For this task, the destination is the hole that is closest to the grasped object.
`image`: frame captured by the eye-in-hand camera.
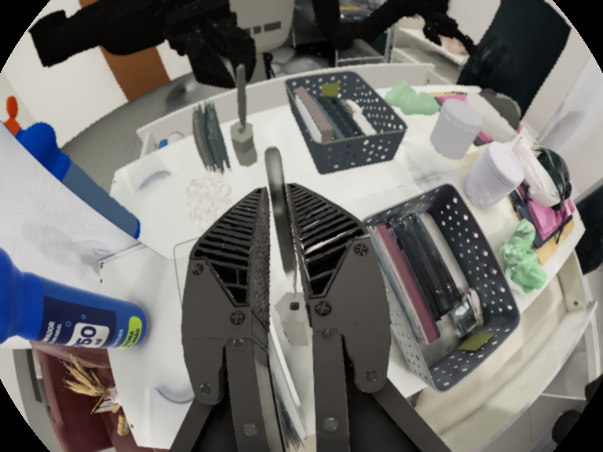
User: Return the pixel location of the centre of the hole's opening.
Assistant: (294, 306)

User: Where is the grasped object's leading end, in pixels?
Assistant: (295, 296)

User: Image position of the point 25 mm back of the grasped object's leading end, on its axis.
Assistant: (291, 277)

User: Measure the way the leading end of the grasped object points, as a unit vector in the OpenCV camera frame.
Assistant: [0.08, 0.79, 0.61]

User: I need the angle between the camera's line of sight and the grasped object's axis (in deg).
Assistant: 35

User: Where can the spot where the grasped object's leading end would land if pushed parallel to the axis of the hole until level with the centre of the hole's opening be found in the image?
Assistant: (296, 303)

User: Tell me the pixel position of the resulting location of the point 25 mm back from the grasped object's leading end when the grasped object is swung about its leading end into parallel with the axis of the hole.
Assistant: (291, 276)

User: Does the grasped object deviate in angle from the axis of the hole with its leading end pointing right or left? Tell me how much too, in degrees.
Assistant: 1 deg left

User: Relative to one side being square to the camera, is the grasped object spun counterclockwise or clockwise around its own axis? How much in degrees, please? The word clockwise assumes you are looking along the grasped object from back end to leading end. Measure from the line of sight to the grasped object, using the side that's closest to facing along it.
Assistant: Unclear from this view: somewhere between 54 deg clockwise and 17 deg clockwise. I'd look again from closer, or from another side.

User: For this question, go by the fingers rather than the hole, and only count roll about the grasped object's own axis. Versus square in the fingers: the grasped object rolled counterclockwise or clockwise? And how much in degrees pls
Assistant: Unclear from this view: probably between 34 deg clockwise and 3 deg counterclockwise. I'd look again from closer, or from another side.

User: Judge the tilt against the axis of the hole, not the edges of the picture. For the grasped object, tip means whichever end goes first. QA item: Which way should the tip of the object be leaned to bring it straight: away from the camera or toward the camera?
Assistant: The tip should be leaned 2° toward the camera.

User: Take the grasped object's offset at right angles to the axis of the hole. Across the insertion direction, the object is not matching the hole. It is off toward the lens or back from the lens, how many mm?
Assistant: Back from the lens, 2.4 mm.

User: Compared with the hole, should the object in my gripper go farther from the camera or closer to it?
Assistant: It should go closer to the camera.
